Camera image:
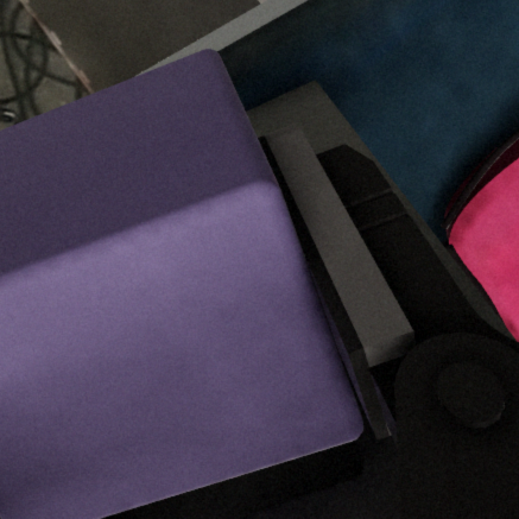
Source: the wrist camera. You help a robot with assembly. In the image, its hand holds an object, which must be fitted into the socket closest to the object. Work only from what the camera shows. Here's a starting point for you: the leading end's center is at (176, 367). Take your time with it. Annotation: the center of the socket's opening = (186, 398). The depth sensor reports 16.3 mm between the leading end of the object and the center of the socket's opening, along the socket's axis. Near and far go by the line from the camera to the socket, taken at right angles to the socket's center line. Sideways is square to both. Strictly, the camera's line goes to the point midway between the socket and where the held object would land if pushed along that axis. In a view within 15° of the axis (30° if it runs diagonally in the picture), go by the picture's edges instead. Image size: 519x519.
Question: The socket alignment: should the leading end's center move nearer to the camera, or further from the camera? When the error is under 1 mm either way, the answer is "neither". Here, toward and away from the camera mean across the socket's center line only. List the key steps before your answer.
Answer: Leading end at (176, 367), socket at (186, 398)
Gap along the axis ≈ 16.3 mm
Pushed straight in, it lands at (212, 415)
Its miss has a component of 30.0 px nearer to the camera
Scale that way ≈ 4.26 px/mm
Offset = 30.0 / 4.26 = 7.0 mm
So: further

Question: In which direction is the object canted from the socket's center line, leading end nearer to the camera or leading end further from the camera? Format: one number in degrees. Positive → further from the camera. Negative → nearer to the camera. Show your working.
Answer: If it were straight, the object would be seen about 42° from end-on
It's seen about 44° from end-on
Its back end leans 44 - 42 = 2° further from the camera, so its leading end points nearer to the camera
So: -2

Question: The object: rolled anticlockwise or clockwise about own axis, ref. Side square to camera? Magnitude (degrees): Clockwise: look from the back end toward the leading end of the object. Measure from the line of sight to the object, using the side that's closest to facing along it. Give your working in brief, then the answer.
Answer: Across its leading end, its midline runs from (42, 412) to (319, 319)
Square to the camera, that would run from (42, 453) to (298, 288)
So it's rolled about 19° clockwise
So: clockwise, 19°

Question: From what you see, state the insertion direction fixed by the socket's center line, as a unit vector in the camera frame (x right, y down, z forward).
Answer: [0.43, 0.76, 0.49]

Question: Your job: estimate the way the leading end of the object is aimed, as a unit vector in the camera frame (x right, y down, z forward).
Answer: [0.37, 0.82, 0.44]

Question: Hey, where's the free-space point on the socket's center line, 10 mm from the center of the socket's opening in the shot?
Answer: (165, 370)

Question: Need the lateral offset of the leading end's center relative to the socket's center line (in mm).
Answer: 7.3 mm
